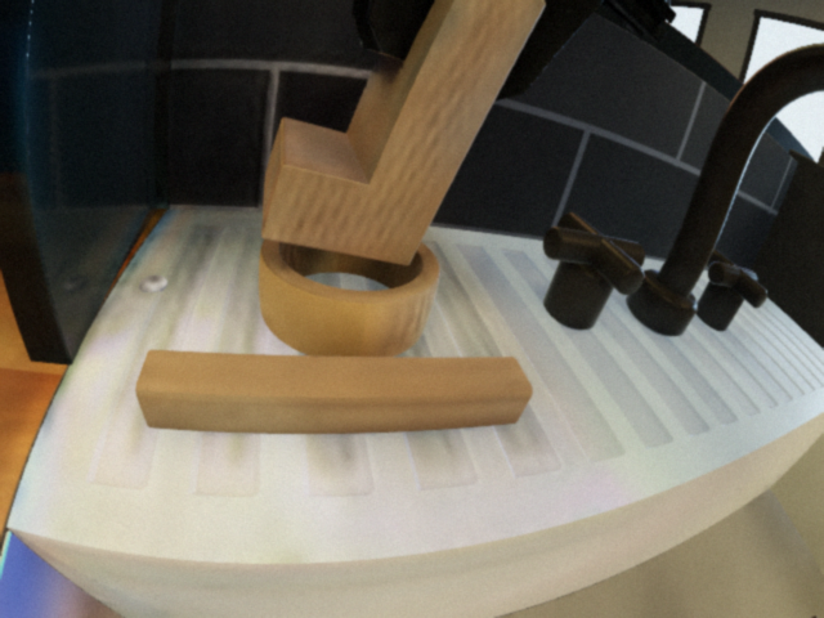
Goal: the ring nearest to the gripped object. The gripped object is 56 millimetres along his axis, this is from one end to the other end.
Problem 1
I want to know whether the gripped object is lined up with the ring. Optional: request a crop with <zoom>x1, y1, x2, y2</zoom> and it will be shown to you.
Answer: <zoom>160, 0, 610, 450</zoom>
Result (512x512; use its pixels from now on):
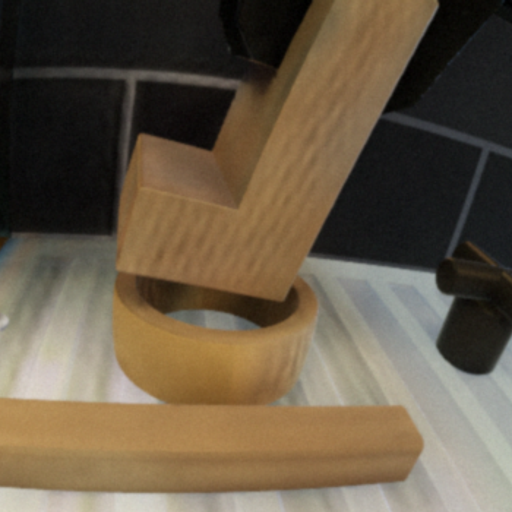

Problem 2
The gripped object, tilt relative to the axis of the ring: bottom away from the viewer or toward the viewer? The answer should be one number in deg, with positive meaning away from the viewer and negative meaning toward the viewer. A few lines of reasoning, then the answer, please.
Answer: If it were straight, the gripped object would be seen about 67° from end-on
It's seen about 64° from end-on
Its upper end leans 67 - 64 = 3° toward the viewer, so its bottom points away from the viewer
Answer: 3

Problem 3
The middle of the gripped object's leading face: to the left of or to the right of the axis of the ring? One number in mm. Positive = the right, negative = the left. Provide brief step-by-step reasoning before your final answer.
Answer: Bottom at [194, 246], ring at [218, 286]
Gap along the axis ≈ 7.2 mm
Pushed straight on, it lands at [189, 280]
Its miss has a component of 28.8 px to the left
Scale that way ≈ 5.14 px/mm
Offset = 28.8 / 5.14 = 5.6 mm
Answer: -5.6

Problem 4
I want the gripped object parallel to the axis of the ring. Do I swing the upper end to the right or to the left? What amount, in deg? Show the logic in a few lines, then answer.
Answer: Bottom at [194, 246]
30 mm back along its center line: [254, 95]
If it were straight, that would be at [219, 85]
The difference has a component of 36.8 px to the right
At about 6.07 px/mm, that's 36.8 / 6.07 = 6.1 mm
Its upper end leans asin(6.1 / 30) = 12° that way, so its bottom points to the left
Answer: left, 12°

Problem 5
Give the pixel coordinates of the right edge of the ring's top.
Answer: [318, 300]

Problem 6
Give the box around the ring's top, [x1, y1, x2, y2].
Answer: [114, 245, 318, 346]

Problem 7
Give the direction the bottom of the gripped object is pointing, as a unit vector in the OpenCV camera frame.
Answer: [-0.40, 0.73, 0.55]

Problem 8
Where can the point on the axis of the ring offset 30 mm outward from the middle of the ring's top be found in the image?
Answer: [244, 131]

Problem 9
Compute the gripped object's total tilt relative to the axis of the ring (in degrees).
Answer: 12°
